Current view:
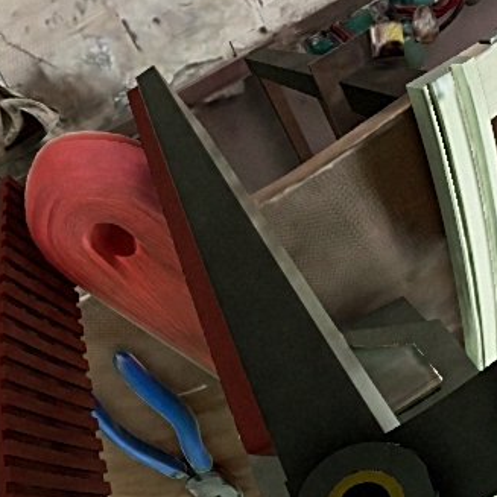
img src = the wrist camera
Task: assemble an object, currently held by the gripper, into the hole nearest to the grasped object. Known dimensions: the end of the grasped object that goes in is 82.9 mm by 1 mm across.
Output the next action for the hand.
Tilt the object's back end 7° right, pivoting on its leading end. Turn it 2° counterclockwise, as seen from its back end. Shift the object 0.14 cm away from the camera. Then push it straight in.
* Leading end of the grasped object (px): (367, 426)
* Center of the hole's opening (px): (369, 431)
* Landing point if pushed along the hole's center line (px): (371, 432)
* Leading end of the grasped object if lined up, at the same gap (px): (364, 424)
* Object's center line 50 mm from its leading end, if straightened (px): (349, 397)
